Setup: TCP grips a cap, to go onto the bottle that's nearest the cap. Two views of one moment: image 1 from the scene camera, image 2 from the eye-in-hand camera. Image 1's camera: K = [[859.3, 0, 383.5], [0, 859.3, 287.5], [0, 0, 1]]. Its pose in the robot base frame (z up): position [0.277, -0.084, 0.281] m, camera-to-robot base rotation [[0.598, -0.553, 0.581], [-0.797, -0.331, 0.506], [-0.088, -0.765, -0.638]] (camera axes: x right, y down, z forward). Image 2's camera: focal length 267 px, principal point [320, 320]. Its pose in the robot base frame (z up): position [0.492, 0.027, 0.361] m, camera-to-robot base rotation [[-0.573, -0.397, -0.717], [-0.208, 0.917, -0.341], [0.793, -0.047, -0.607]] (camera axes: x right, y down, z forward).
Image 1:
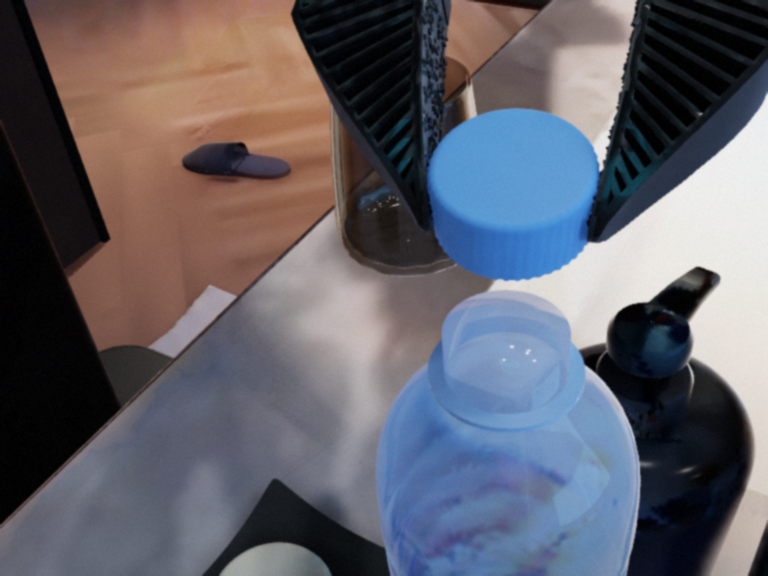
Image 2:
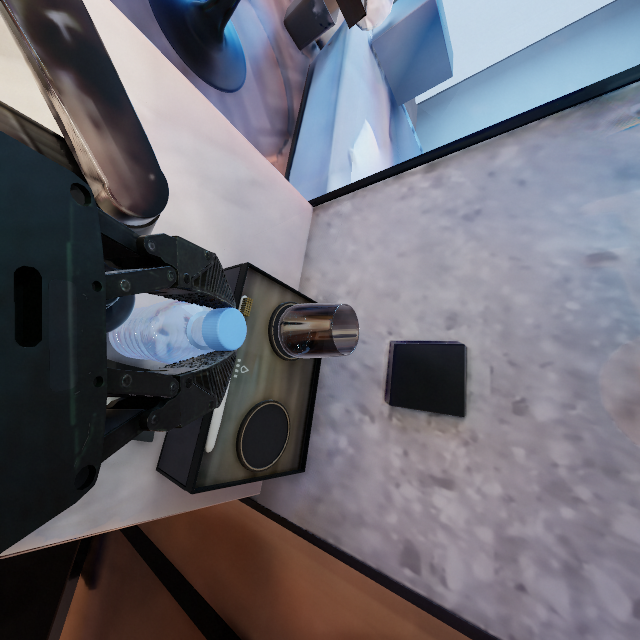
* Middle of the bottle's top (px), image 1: [505, 331]
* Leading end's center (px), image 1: [513, 216]
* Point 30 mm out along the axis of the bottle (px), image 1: [506, 205]
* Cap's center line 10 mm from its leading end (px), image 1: [512, 180]
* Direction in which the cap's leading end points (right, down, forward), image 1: [0.14, 0.58, 0.80]
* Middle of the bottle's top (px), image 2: [213, 330]
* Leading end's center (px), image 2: [218, 329]
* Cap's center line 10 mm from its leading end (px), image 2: [229, 329]
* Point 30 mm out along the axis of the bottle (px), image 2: [235, 329]
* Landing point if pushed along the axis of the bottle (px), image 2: [202, 330]
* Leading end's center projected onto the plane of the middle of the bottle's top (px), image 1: [512, 302]
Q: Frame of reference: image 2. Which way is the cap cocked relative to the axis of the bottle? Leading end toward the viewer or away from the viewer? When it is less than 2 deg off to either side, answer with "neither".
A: Toward
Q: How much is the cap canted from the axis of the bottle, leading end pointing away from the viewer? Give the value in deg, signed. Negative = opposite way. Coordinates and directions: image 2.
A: -15
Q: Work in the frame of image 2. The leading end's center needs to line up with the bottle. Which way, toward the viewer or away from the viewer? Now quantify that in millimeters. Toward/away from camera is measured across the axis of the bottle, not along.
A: Away, 9 mm
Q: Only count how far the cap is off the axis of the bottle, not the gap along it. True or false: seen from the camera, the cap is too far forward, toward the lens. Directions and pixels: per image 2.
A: True
